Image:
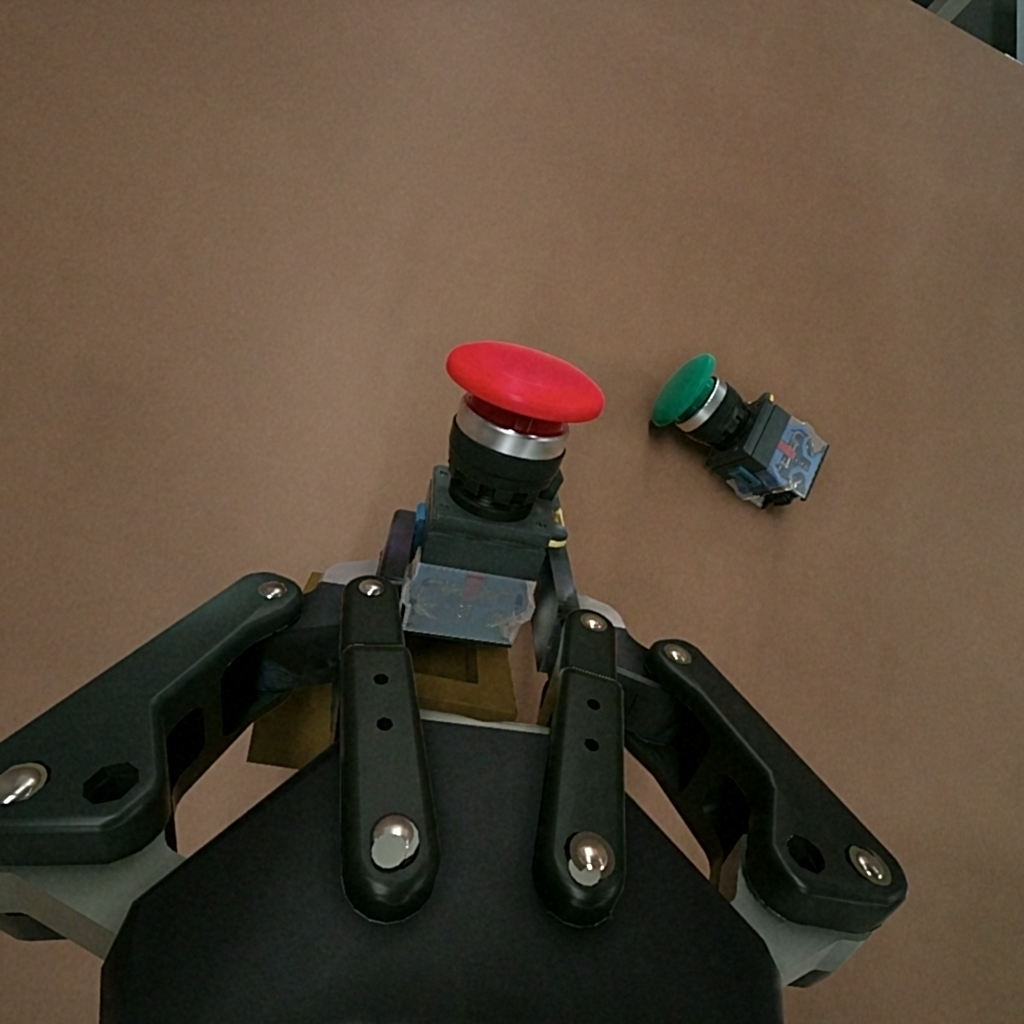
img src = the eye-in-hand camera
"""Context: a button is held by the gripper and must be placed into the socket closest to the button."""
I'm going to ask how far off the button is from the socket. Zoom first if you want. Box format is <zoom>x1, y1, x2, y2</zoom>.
<zoom>170, 360, 740, 930</zoom>
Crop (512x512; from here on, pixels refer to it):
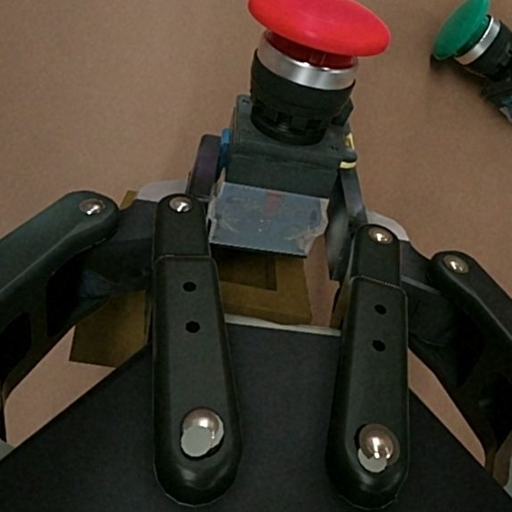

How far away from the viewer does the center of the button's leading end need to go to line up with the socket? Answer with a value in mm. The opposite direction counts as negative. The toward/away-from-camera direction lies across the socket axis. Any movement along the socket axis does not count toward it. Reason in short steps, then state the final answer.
Leading end at (256, 225), socket at (218, 247)
Gap along the axis ≈ 6.6 mm
Pushed straight in, it lands at (251, 240)
Its miss has a component of 15.6 px away from the viewer
Scale that way ≈ 1.68 px/mm
Offset = 15.6 / 1.68 = 9.3 mm
=> -9.3

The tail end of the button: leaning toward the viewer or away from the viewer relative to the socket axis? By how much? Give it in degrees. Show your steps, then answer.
If it were straight, the button would be seen about 59° from end-on
It's seen about 49° from end-on
Its tail end leans 59 - 49 = 10° toward the viewer, so its leading end points away from the viewer
=> 10 degrees toward

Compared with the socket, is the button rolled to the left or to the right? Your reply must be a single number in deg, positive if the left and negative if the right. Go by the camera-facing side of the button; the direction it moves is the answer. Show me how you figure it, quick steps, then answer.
Across its leading end, its midline runs from (209, 218) to (301, 231)
Matched to the socket, that would run from (209, 216) to (301, 233)
So it's rolled about 3° to the right
=> -3

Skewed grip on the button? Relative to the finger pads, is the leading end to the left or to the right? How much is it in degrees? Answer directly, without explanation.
3 degrees left

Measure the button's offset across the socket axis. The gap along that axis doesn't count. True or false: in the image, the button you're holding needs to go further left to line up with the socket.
True

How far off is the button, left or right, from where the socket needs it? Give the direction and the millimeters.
9.8 mm right

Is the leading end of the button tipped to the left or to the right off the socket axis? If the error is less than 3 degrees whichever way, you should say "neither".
neither

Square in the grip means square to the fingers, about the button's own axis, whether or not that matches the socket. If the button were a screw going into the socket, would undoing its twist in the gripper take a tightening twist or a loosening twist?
It would take a tightening twist of 4 degrees.

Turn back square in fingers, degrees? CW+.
+4°
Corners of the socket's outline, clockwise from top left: (167, 209), (273, 232), (277, 291), (149, 267)
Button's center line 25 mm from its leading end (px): (274, 166)
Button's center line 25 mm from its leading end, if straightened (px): (277, 160)
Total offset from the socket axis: 13.5 mm
